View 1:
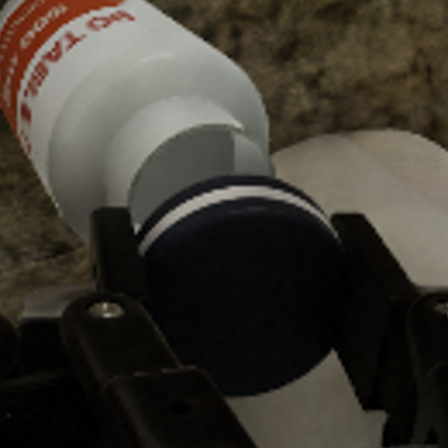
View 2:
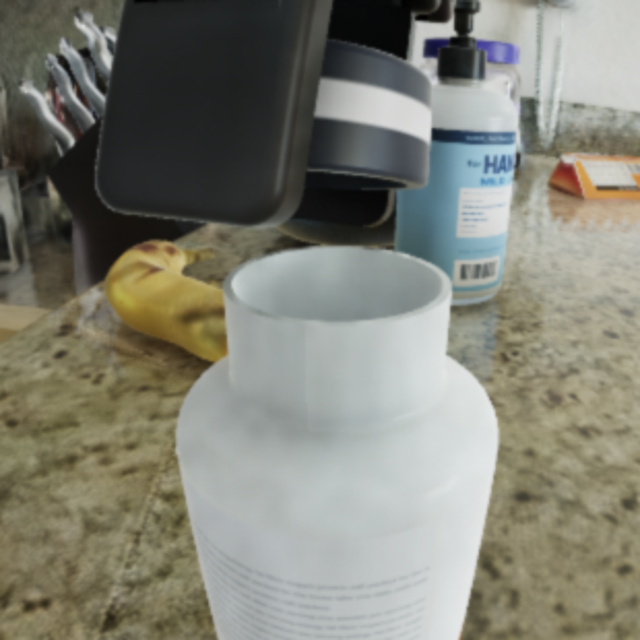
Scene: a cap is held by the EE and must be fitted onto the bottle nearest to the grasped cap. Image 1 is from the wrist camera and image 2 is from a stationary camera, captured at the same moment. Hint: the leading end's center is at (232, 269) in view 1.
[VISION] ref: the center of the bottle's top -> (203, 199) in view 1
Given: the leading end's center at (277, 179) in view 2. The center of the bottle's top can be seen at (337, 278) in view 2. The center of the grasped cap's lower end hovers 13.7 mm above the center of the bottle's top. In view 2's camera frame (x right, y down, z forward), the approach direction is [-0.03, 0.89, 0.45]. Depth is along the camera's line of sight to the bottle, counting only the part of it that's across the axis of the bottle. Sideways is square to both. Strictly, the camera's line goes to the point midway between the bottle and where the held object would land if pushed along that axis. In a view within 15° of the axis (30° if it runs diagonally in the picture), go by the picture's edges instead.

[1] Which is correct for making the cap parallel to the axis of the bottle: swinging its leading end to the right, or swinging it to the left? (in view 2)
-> Right

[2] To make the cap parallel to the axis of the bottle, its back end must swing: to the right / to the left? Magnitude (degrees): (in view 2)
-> 3.6° left

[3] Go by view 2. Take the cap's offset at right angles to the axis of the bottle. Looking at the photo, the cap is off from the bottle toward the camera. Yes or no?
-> No

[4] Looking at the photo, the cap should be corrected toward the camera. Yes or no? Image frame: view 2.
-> Yes

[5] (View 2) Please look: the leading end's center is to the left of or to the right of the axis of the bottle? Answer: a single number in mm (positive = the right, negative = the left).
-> -8.1

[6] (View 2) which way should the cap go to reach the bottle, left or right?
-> right

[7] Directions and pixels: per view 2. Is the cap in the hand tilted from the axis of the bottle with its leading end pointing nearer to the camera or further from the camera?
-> Nearer

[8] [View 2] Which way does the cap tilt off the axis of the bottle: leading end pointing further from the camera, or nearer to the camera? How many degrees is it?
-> 14.3° nearer
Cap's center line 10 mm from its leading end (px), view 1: (241, 298)
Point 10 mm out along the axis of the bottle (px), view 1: (224, 222)
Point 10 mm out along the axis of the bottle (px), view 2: (338, 208)
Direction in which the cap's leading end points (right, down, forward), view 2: [-0.06, 0.98, 0.21]
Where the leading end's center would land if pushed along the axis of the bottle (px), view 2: (279, 275)
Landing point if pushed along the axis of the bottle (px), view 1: (204, 236)
